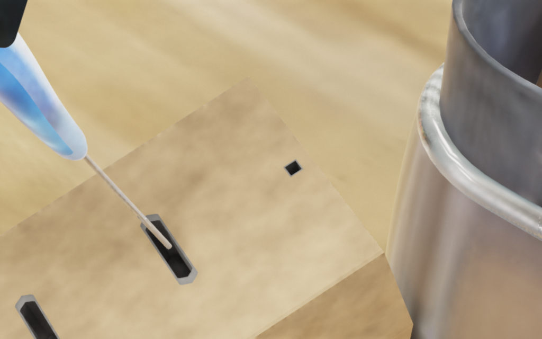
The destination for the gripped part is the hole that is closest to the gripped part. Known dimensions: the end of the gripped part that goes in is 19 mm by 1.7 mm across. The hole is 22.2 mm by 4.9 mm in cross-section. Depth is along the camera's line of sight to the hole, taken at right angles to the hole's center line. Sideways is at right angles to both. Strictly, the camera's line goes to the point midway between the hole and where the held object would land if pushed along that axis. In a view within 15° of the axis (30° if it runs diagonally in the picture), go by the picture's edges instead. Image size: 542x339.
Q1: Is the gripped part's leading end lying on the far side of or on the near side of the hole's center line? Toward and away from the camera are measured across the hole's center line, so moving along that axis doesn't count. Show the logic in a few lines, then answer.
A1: Leading end at (152, 228), hole at (168, 248)
Gap along the axis ≈ 8.7 mm
Pushed straight in, it lands at (161, 244)
Its miss has a component of 7.3 px to the far side
Scale that way ≈ 2.99 px/mm
Offset = 7.3 / 2.99 = 2.4 mm
Answer: far side

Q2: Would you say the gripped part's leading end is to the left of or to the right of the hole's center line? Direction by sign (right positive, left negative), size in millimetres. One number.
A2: -1.1

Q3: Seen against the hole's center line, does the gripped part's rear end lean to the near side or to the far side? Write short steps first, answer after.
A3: If it were straight, the gripped part would be seen about 36° from end-on
It's seen about 31° from end-on
Its rear end leans 36 - 31 = 5° to the near side, so its leading end points to the far side
Answer: near side

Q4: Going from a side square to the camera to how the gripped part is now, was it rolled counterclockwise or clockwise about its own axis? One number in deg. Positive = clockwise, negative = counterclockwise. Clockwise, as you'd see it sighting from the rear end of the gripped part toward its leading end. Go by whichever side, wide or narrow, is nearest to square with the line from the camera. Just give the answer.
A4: 0

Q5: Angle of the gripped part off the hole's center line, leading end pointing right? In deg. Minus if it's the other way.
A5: 7

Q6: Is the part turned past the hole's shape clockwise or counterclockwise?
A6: counterclockwise

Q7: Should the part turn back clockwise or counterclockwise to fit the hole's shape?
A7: clockwise
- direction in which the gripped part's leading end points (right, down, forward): [0.30, 0.40, 0.87]
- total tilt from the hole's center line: 9°
